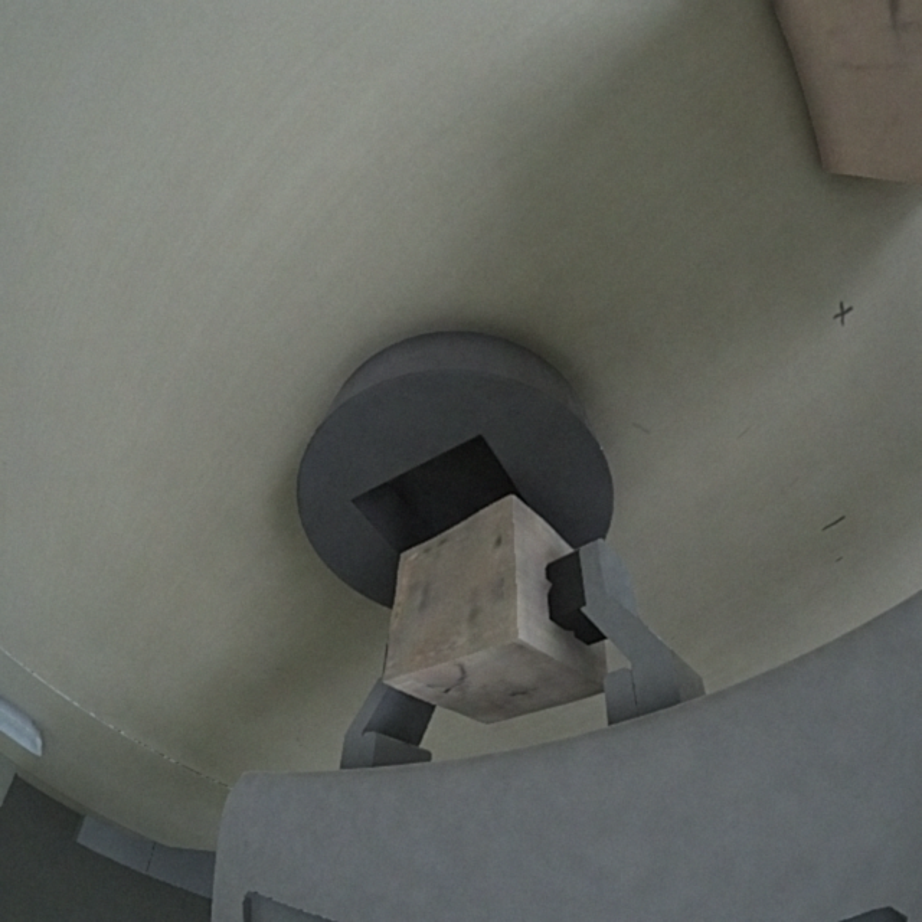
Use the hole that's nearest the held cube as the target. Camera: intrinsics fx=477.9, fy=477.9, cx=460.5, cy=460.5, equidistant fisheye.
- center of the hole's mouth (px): (453, 522)
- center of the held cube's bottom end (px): (498, 560)
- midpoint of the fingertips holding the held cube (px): (499, 596)

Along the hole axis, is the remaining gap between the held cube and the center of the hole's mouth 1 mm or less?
no
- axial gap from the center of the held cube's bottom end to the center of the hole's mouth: 8.1 mm
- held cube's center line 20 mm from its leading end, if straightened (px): (500, 614)
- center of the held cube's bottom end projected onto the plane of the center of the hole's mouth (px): (497, 541)

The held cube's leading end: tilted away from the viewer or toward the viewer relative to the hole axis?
toward

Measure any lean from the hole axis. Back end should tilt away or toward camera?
toward

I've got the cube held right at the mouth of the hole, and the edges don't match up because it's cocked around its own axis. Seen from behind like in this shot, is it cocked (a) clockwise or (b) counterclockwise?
b

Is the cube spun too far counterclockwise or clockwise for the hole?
Counterclockwise

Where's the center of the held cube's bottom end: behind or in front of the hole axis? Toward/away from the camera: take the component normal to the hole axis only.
behind

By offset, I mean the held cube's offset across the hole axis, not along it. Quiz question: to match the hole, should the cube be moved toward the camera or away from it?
Toward it

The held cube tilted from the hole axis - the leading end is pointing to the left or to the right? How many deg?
1° right

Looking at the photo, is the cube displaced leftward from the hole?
No

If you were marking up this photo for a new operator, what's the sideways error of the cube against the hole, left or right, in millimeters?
Right, 13.0 mm
